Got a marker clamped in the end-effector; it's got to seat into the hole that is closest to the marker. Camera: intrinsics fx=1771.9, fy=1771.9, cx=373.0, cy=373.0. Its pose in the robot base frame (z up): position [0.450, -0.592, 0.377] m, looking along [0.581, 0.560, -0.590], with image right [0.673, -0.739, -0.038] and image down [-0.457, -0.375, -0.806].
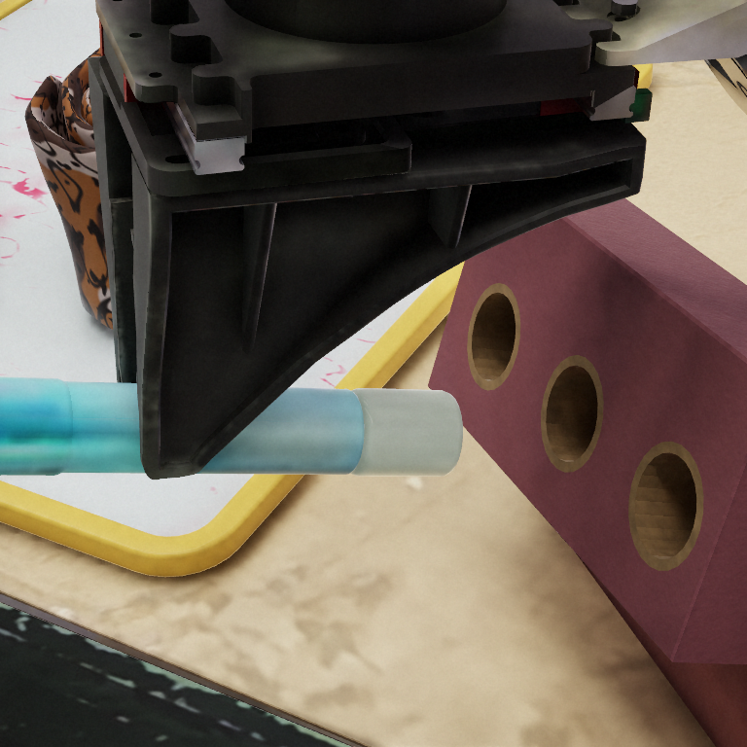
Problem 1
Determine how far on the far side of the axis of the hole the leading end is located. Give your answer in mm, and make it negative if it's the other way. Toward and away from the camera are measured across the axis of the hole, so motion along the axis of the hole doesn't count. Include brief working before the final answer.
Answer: Leading end at (447, 433), hole at (571, 413)
Gap along the axis ≈ 29.3 mm
Pushed straight in, it lands at (553, 443)
Its miss has a component of 14.7 px further from the camera
Scale that way ≈ 2.16 px/mm
Offset = 14.7 / 2.16 = 6.8 mm
Answer: 6.8

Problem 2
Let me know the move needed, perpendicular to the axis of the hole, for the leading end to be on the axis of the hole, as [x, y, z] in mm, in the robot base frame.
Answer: [2.3, -3.3, 9.4]

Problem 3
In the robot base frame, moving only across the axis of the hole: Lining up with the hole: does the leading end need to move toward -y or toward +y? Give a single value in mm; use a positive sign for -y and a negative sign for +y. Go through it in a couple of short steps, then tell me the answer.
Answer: Move toward the bottom of the picture ≈ -7.6 mm, along [-0.53, -0.31, -0.79]
Move further from the camera ≈ -6.8 mm, along [0.25, 0.83, -0.50]
y: -7.6 × -0.31 + -6.8 × 0.83 = -3.3 mm
Answer: 3.3

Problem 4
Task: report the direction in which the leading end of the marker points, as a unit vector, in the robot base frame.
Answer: [0.83, -0.48, -0.28]

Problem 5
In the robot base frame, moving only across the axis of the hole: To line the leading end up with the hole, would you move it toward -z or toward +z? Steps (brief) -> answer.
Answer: Move toward the bottom of the picture ≈ -7.6 mm, along [-0.53, -0.31, -0.79]
Move further from the camera ≈ -6.8 mm, along [0.25, 0.83, -0.50]
z: -7.6 × -0.79 + -6.8 × -0.5 = 9.4 mm
Answer: +z

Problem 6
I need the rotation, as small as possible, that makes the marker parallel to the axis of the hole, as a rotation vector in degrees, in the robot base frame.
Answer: [2, 4, 0]

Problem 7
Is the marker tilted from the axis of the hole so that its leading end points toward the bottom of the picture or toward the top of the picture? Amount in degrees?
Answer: up, 4 degrees

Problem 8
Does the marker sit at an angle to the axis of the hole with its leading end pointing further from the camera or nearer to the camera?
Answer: nearer
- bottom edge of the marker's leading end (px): (446, 475)
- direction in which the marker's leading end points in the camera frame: [0.92, 0.03, 0.38]
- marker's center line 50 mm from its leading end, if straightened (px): (251, 415)
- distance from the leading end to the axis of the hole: 10.2 mm
